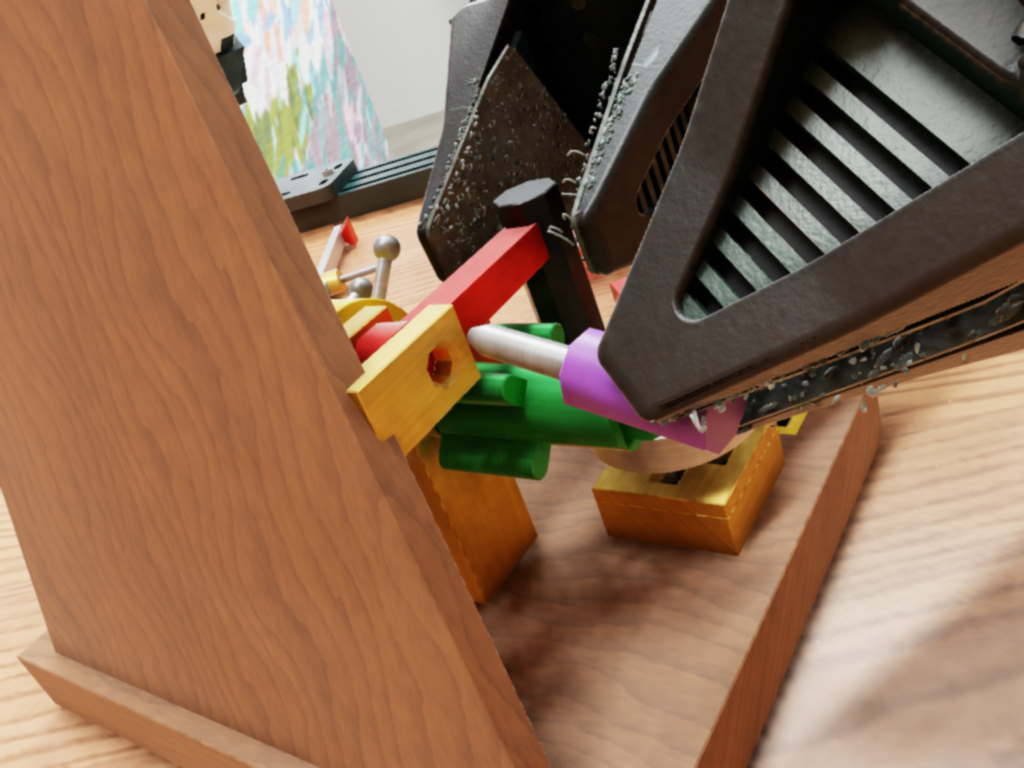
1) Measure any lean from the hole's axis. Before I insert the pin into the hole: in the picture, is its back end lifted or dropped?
Dropped

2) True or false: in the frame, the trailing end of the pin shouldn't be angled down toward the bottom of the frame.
True

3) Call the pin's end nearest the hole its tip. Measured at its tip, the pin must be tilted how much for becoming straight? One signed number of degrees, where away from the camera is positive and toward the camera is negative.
-1.8°

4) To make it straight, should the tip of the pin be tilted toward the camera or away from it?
The tip should be tilted 1.8° toward the camera.

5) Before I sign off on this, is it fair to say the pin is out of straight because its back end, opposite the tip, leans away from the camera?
No

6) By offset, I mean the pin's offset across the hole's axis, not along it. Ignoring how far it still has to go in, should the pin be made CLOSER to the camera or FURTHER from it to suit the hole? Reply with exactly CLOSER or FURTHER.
CLOSER

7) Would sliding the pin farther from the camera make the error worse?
Yes

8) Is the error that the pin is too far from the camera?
Yes

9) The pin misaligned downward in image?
No

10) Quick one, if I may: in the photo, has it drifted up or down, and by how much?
Up, 5.4 mm
